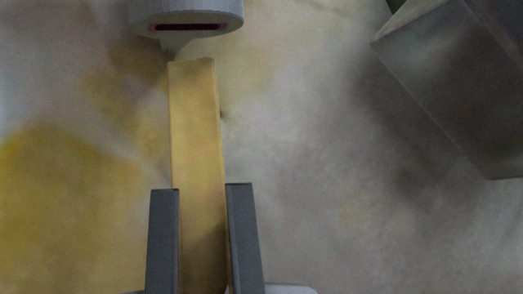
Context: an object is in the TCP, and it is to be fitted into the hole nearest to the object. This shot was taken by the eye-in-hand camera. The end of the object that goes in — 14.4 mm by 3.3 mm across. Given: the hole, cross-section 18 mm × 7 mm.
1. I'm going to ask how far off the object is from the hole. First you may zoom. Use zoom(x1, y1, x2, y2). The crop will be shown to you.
zoom(30, 0, 320, 290)
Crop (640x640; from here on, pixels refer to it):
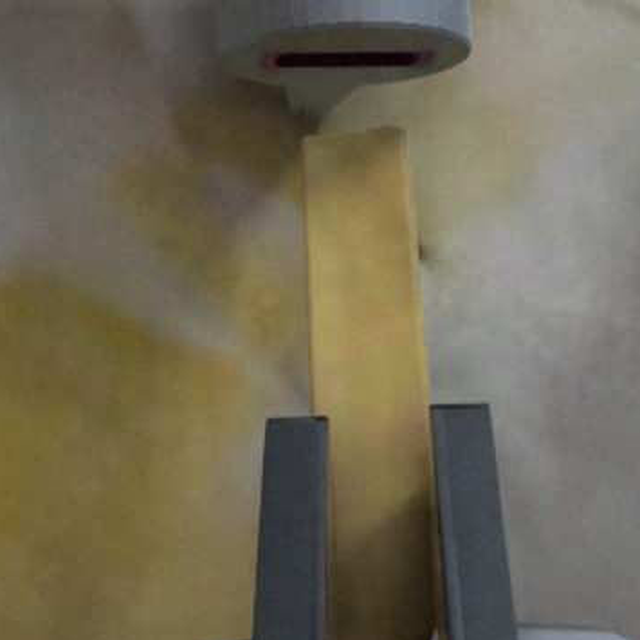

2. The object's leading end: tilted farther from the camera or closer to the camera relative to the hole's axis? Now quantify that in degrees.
14° farther

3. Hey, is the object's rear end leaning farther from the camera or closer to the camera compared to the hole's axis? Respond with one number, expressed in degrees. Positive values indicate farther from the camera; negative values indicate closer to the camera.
-14

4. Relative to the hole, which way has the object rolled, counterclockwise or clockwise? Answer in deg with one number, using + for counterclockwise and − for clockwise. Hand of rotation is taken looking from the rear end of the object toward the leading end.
17

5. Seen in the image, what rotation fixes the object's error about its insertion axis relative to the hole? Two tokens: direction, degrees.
clockwise 17

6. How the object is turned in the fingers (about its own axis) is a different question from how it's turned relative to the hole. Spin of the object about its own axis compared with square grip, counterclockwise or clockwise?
Counterclockwise

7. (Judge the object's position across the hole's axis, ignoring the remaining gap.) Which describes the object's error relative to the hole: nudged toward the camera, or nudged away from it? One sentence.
It's nudged away from the camera.

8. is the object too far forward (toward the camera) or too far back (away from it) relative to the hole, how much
too far back, 3.3 mm

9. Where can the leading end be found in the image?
(353, 132)

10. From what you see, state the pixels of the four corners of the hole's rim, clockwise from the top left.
(278, 53), (424, 52), (412, 65), (271, 67)

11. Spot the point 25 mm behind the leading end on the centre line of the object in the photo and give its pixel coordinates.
(366, 320)

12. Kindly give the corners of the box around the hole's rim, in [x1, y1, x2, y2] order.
[271, 52, 424, 67]

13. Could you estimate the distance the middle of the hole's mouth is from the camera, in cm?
17.7 cm

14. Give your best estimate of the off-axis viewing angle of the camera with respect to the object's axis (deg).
65

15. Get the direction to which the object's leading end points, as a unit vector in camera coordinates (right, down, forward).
[-0.09, -0.95, 0.29]

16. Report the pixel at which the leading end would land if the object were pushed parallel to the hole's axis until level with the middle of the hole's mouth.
(349, 66)
